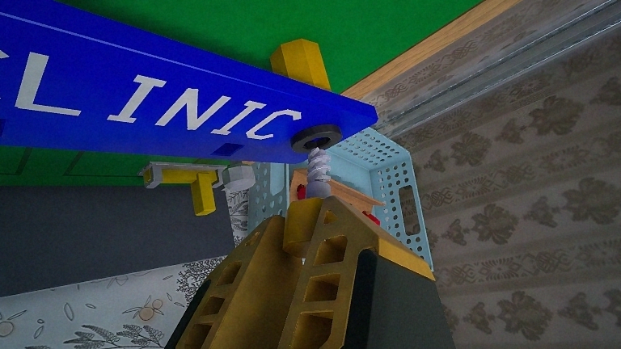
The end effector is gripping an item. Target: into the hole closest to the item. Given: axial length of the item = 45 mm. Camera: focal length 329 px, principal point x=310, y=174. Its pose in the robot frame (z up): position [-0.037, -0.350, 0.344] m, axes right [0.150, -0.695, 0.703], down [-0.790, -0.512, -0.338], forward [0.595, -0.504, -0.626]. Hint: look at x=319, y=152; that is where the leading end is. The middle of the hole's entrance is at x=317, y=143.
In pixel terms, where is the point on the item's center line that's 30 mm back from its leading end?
x=317, y=214
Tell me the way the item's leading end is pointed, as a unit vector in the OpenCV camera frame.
[0.04, -0.87, 0.50]
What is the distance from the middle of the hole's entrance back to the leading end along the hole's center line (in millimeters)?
5.4 mm
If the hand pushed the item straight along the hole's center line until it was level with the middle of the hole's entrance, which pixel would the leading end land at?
x=316, y=141
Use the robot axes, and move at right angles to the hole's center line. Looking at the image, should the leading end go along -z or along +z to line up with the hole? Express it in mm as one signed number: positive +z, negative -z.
-1.8
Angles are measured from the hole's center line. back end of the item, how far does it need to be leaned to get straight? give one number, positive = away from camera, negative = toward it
+17.4°
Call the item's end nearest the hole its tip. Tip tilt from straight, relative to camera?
17.4° away from the camera.
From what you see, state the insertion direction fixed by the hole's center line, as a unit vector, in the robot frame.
[0.85, 0.52, 0.00]
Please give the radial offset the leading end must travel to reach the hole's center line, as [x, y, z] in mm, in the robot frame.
[1.2, -2.0, -1.8]
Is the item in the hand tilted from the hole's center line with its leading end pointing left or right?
right
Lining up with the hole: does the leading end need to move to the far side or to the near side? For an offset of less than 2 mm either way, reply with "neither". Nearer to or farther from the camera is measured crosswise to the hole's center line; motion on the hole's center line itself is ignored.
far side
